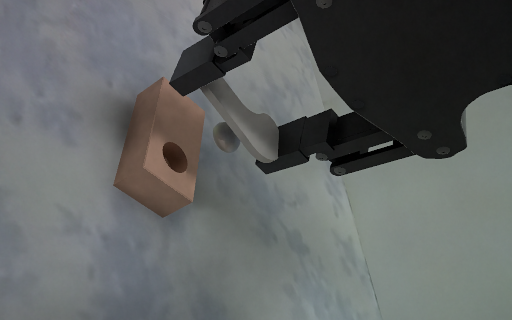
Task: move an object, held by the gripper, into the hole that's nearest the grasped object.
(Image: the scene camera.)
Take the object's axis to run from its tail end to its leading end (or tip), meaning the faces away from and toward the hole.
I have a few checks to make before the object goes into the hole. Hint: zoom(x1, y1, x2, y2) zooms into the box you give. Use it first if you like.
zoom(150, 100, 300, 250)
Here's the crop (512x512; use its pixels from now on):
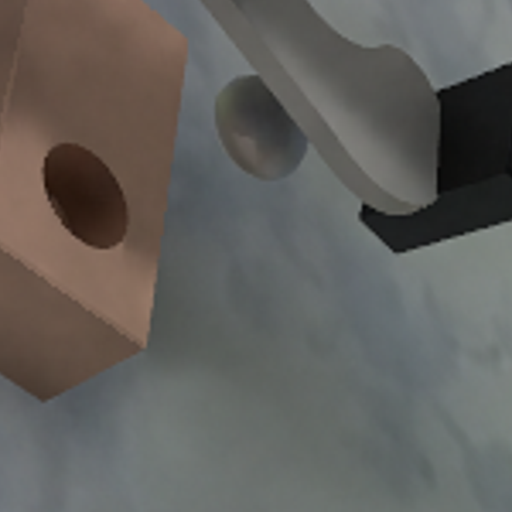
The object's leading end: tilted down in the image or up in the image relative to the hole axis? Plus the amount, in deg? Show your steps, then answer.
Leading end at [236, 141]
10 mm back along its center line: [303, 103]
If it were straight, that would be at [302, 102]
The difference has a component of 0.8 px down in the image
At about 9.06 px/mm, that's 0.8 / 9.06 = 0.1 mm
Its tail end leans asin(0.1 / 10) = 1° that way, so its leading end points up in the image
=> Up, 1 degree
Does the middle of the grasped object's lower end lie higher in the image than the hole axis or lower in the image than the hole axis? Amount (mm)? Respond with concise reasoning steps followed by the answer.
Leading end at [236, 141], hole at [86, 195]
Gap along the axis ≈ 22.8 mm
Pushed straight in, it lands at [95, 224]
Its miss has a component of 29.4 px down in the image
Scale that way ≈ 8.41 px/mm
Offset = 29.4 / 8.41 = 3.5 mm
=> Lower, 3.5 mm
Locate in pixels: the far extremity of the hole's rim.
[115, 178]
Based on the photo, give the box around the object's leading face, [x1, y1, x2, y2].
[203, 99, 267, 184]
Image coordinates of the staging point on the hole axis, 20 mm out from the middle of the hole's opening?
[208, 122]
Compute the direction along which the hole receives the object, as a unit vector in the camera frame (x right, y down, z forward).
[-0.77, 0.42, 0.49]
